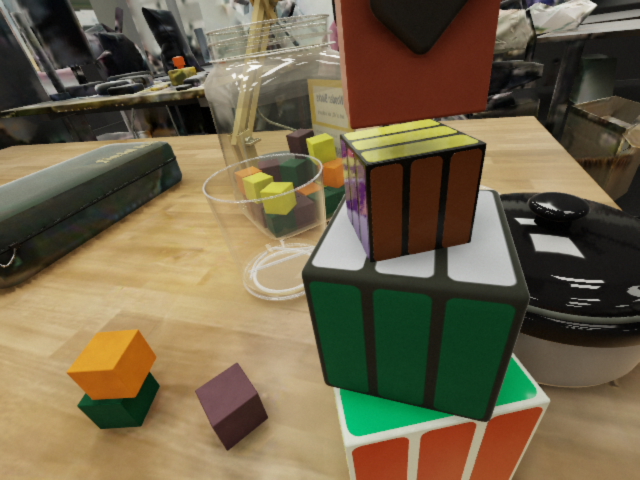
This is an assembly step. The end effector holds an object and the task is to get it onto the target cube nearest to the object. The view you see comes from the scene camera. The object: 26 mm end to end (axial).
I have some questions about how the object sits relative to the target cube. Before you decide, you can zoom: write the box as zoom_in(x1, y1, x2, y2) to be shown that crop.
zoom_in(300, 0, 620, 320)
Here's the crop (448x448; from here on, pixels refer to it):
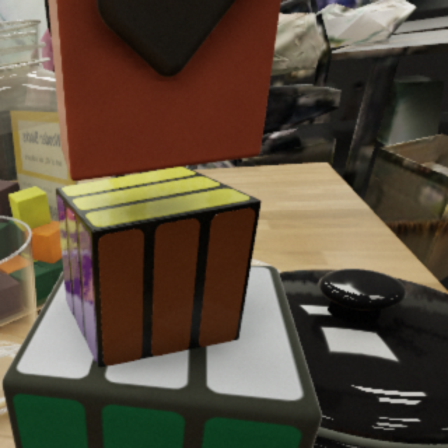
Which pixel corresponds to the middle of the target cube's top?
(144, 192)
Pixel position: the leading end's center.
(144, 153)
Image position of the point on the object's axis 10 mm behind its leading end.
(145, 83)
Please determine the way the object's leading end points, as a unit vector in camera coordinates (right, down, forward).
[0.13, 0.84, 0.52]
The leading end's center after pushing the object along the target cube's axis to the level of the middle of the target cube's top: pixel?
(143, 206)
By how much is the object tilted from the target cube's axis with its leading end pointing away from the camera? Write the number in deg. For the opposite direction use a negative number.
-1
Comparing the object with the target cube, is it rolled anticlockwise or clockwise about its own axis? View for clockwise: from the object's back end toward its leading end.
clockwise
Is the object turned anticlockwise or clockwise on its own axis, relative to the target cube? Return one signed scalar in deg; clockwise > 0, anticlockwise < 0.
+9
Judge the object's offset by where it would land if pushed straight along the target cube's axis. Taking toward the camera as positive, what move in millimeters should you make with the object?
-8.2 mm
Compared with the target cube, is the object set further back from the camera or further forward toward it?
Further forward
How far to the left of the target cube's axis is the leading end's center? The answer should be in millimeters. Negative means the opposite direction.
+0.1
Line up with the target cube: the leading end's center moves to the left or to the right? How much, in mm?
0.1 mm right
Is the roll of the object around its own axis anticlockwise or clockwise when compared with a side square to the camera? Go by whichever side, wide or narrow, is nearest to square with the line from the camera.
anticlockwise
